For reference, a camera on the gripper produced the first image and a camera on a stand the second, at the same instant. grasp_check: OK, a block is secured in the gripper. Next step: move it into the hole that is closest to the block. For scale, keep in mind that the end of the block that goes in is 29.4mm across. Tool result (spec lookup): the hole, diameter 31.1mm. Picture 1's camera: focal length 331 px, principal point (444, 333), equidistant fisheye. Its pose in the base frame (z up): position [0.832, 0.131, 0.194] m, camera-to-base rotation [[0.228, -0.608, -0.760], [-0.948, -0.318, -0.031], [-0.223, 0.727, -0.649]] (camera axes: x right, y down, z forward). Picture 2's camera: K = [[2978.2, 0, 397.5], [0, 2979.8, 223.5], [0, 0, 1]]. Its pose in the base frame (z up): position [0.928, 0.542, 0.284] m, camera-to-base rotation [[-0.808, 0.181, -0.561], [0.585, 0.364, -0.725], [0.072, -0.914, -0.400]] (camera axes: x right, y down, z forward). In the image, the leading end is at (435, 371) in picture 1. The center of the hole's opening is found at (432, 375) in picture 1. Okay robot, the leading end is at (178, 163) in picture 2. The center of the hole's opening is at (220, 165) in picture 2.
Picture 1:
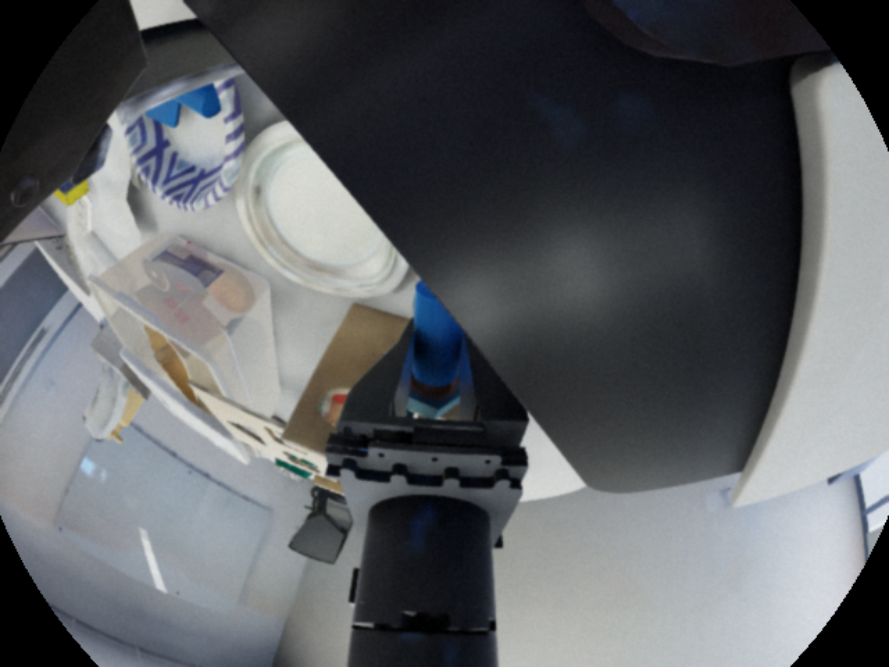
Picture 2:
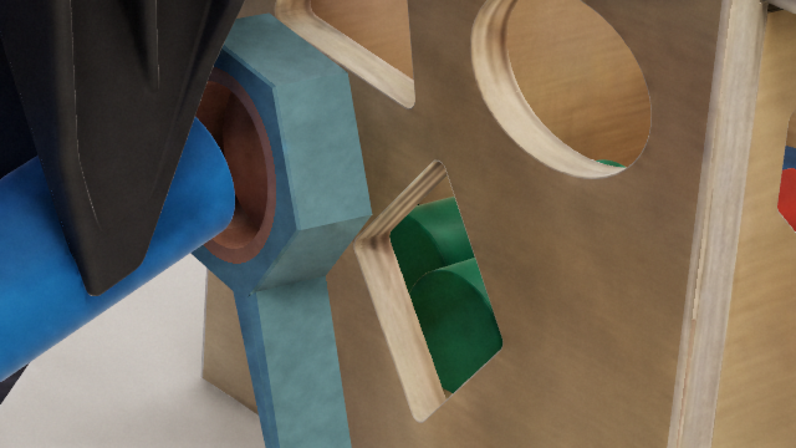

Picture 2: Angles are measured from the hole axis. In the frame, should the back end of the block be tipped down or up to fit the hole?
up
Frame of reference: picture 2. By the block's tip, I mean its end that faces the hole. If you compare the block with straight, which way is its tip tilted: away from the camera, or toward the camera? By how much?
Away from the camera, 4 degrees
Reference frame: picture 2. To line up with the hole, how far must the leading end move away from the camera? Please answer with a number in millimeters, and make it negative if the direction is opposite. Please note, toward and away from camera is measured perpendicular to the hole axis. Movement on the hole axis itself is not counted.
0.2
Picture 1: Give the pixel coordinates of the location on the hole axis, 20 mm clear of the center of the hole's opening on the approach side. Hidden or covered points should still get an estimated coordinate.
(438, 359)
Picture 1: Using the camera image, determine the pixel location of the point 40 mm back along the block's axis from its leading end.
(439, 318)
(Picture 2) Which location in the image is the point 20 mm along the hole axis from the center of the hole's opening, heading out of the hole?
(126, 184)
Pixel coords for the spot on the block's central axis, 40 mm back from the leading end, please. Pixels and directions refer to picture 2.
(15, 269)
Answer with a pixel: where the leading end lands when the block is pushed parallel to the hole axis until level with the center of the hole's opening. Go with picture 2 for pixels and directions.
(219, 154)
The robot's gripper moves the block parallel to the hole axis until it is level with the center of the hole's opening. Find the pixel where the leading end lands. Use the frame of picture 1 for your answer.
(432, 377)
